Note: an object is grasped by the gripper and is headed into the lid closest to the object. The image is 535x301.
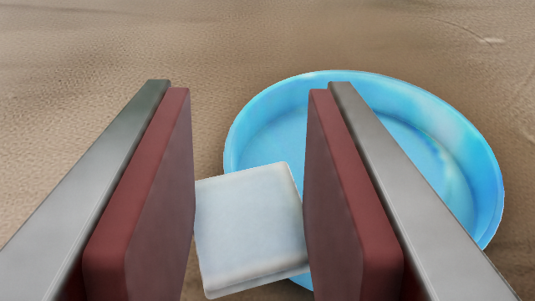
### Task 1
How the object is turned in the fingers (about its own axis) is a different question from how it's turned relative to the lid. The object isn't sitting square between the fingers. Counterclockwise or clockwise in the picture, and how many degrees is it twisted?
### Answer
Counterclockwise, 14°
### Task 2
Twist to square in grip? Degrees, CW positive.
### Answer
+14°
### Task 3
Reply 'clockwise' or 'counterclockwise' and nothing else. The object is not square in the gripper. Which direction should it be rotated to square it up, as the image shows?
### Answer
clockwise
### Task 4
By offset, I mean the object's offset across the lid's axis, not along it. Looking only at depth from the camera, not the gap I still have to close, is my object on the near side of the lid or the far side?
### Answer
It's on the near side.
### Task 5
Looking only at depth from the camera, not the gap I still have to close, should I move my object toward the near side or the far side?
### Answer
Toward the far side.
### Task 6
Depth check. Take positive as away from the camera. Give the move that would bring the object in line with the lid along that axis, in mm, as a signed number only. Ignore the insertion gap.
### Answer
+38.4
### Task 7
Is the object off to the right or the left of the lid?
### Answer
It's off to the left.
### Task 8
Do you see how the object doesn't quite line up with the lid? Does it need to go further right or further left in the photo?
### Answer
It needs to go further right.
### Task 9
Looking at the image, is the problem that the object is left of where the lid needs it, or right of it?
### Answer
It's left of it.
